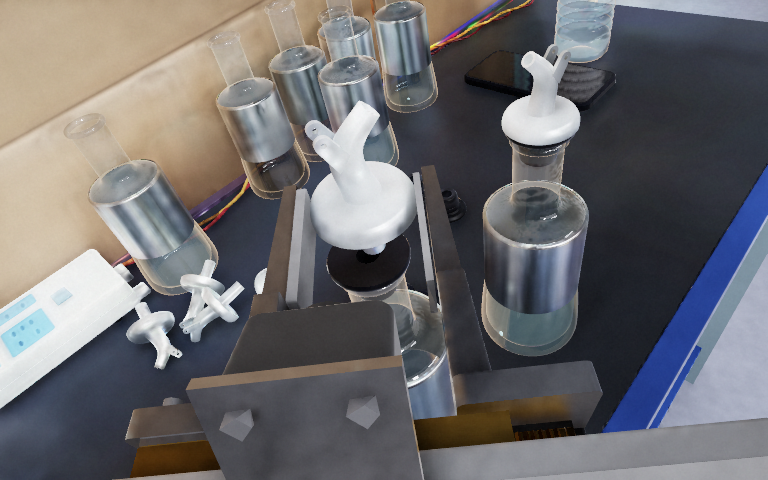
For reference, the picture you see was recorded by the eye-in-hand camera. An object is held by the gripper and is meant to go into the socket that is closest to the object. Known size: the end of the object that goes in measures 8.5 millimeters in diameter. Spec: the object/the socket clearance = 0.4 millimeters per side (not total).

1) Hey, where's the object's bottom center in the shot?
(374, 246)

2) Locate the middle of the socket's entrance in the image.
(367, 254)

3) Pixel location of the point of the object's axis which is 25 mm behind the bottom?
(360, 195)

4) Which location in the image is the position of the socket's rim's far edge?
(365, 246)

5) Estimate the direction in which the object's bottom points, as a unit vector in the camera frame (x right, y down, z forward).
[0.15, 0.65, 0.74]

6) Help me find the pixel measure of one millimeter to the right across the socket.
2.6

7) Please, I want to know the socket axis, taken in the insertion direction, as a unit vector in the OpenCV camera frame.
[0.17, 0.70, 0.70]

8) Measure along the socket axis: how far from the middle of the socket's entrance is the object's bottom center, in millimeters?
13.1 mm

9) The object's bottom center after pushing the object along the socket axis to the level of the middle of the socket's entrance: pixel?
(380, 270)

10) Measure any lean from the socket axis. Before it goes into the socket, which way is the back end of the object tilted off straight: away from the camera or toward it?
The back end is tilted 4° toward the camera.

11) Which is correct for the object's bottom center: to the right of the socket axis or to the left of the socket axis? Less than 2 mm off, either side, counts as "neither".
Right

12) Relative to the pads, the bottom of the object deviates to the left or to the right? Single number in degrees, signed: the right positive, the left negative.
0

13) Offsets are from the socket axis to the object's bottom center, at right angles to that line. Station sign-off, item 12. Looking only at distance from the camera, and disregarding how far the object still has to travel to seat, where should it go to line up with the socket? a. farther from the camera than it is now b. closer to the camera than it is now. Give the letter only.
a
